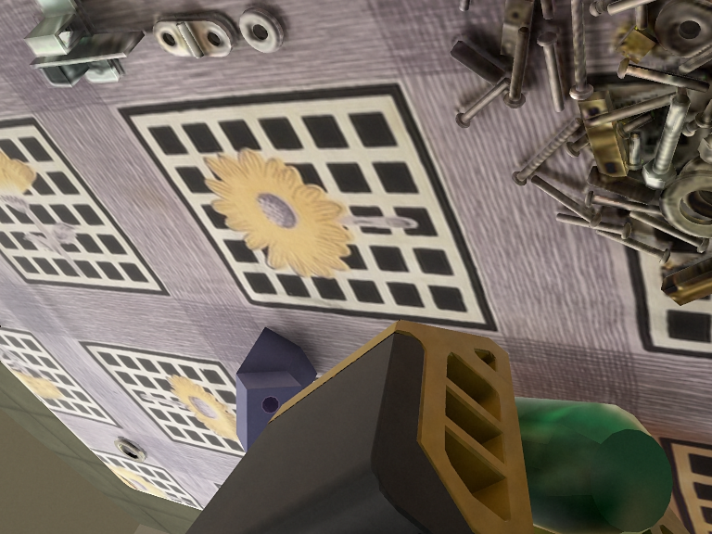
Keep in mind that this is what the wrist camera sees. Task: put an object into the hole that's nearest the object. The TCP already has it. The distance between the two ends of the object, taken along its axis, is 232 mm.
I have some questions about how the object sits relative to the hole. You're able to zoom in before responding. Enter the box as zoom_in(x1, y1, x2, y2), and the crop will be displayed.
zoom_in(240, 350, 340, 450)
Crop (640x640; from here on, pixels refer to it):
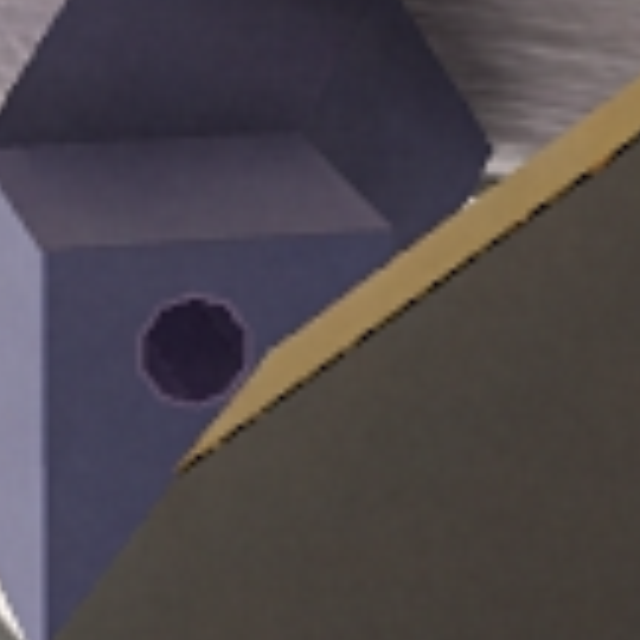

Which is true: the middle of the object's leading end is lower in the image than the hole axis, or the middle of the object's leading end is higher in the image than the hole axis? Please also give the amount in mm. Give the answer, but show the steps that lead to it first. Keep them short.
Leading end at (278,365), hole at (194,350)
Gap along the axis ≈ 16.7 mm
Pushed straight in, it lands at (232,307)
Its miss has a component of 40.9 px up in the image
Scale that way ≈ 13.94 px/mm
Offset = 40.9 / 13.94 = 2.9 mm
Answer: Higher, 2.9 mm
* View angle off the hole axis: 18°
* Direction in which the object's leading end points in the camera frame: [-0.33, 0.13, 0.94]
